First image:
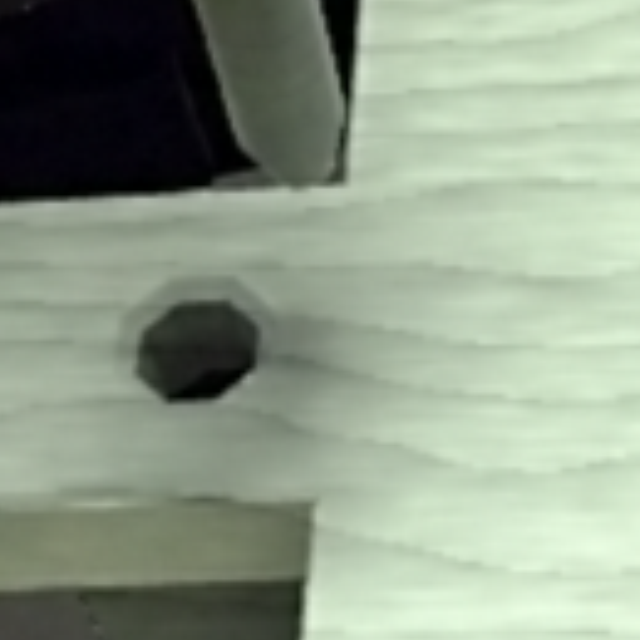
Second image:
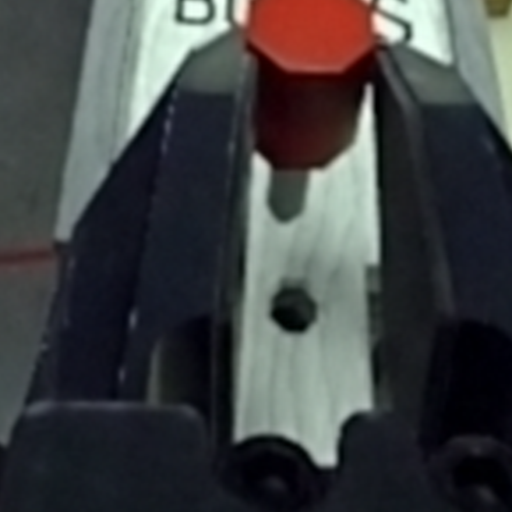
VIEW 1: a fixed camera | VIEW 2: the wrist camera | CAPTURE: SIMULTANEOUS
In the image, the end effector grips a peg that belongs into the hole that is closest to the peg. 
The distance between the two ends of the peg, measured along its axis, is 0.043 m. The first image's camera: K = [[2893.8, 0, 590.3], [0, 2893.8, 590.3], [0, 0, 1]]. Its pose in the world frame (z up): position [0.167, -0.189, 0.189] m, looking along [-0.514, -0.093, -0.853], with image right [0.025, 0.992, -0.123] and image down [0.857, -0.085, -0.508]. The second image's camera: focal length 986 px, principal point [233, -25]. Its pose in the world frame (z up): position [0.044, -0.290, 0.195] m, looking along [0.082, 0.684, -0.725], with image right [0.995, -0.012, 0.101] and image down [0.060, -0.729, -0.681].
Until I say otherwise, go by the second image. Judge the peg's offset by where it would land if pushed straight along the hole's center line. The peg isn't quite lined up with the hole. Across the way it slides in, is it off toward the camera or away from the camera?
away
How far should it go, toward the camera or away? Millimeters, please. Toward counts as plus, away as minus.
+7.4 mm
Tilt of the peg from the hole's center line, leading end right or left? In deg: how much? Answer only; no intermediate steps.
right, 3.9°
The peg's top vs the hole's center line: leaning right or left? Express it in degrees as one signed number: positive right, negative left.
-3.9
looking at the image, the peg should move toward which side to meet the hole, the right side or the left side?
the right side
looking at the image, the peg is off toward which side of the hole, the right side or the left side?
the left side
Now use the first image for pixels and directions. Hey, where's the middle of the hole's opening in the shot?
[193, 340]
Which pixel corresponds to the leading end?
[303, 171]
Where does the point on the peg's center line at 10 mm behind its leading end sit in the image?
[267, 40]
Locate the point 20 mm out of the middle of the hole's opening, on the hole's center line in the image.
[100, 116]
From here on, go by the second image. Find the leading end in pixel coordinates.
[283, 216]
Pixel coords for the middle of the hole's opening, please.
[294, 306]
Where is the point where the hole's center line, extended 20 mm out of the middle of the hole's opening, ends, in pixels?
[316, 240]
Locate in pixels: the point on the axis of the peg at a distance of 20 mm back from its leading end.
[294, 136]
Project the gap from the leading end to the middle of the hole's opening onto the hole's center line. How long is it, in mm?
10.7 mm
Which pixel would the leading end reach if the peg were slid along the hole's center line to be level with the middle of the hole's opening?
[274, 251]
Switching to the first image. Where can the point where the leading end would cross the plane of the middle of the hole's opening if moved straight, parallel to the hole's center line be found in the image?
[342, 288]
